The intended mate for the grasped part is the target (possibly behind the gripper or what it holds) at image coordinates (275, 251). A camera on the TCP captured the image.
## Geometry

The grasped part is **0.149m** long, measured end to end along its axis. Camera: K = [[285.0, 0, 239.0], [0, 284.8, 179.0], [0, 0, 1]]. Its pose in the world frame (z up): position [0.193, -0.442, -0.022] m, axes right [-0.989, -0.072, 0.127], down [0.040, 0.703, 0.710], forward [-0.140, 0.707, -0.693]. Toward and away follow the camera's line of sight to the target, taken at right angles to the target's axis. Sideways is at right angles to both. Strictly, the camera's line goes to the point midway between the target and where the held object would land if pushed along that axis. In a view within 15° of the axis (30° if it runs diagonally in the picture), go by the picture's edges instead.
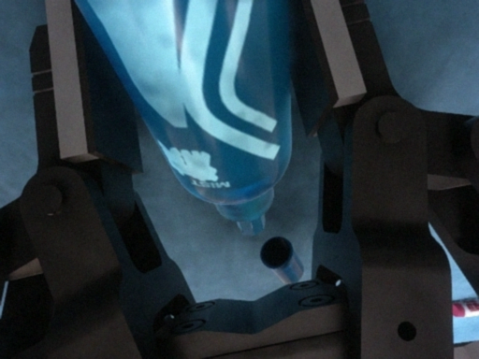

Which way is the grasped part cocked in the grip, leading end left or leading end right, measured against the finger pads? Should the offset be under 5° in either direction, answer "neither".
neither
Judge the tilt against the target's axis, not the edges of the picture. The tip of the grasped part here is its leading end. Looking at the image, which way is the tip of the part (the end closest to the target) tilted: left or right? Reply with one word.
left
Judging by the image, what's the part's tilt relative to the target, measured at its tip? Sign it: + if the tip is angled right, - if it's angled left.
-11°
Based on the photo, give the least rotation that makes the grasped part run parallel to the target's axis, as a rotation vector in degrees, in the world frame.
[5, 3, 14]
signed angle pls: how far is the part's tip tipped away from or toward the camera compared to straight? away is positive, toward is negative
+10°
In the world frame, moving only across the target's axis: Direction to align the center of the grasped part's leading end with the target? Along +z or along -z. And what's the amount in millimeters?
7 mm +z
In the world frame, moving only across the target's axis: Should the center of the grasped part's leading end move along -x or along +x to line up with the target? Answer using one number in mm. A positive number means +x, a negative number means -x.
-3
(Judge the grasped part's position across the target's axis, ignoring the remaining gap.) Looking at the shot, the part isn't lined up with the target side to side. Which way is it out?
Left
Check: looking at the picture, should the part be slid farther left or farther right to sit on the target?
Farther right
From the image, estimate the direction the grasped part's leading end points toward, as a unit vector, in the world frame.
[-0.25, 0.96, -0.10]
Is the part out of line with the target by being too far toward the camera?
No
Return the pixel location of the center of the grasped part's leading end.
(251, 223)
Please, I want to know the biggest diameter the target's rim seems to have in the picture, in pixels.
29
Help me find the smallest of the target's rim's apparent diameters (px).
26
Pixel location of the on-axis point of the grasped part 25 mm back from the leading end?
(243, 195)
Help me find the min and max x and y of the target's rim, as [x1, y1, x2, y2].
[262, 238, 290, 265]
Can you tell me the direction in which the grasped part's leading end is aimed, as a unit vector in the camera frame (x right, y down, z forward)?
[0.17, 0.60, 0.78]
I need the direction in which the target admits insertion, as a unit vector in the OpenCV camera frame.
[0.41, 0.60, 0.69]
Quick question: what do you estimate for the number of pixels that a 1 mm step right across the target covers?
1.9
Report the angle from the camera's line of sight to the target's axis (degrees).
31
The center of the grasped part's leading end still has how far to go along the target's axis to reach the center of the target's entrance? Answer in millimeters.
20 mm
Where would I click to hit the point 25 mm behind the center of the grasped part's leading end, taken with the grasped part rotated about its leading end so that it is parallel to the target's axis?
(229, 194)
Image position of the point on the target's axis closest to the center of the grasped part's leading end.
(261, 233)
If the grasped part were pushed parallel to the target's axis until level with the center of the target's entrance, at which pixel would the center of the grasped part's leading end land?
(266, 242)
